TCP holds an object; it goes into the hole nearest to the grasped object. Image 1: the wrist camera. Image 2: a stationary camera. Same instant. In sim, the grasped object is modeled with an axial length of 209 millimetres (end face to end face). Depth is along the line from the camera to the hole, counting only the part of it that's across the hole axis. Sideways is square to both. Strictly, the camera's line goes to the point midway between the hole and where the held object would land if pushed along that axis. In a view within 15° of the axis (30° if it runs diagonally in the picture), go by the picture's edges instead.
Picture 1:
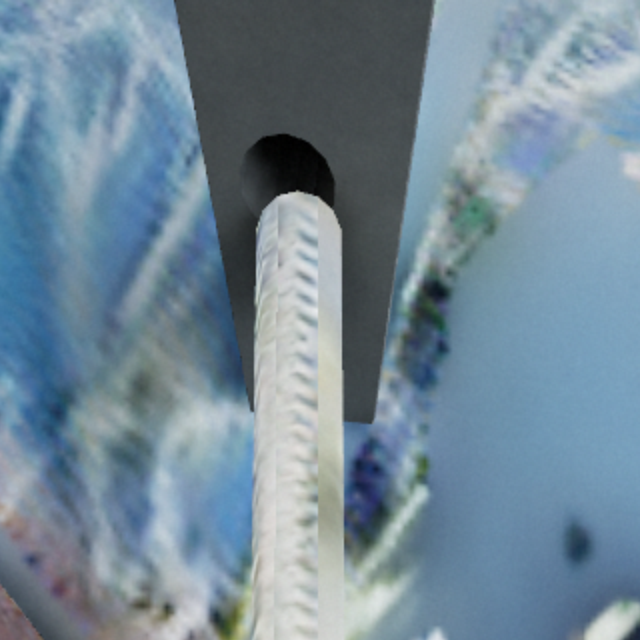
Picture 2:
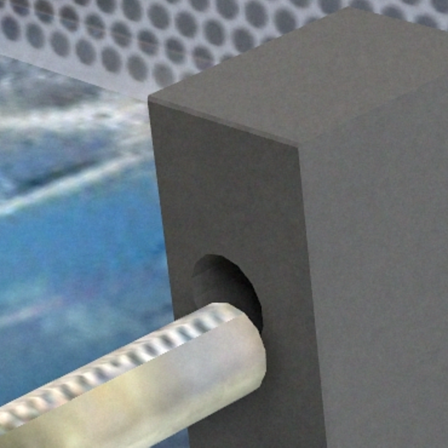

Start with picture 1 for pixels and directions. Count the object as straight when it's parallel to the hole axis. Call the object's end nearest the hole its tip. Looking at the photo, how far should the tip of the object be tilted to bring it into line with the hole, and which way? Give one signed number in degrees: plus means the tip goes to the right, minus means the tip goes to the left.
6°
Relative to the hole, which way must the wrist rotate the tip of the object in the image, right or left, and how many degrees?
Right, 6 degrees
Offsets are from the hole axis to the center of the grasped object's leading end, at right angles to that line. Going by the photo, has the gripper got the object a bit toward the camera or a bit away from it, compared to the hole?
A bit away from the camera, 7.5 mm.
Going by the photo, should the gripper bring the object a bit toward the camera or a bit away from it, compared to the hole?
A bit toward the camera, 7.5 mm.
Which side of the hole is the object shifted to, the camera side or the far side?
The far side, 7.5 mm.
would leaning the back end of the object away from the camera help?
yes
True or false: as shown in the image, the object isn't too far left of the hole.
True
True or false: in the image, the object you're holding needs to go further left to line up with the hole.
True
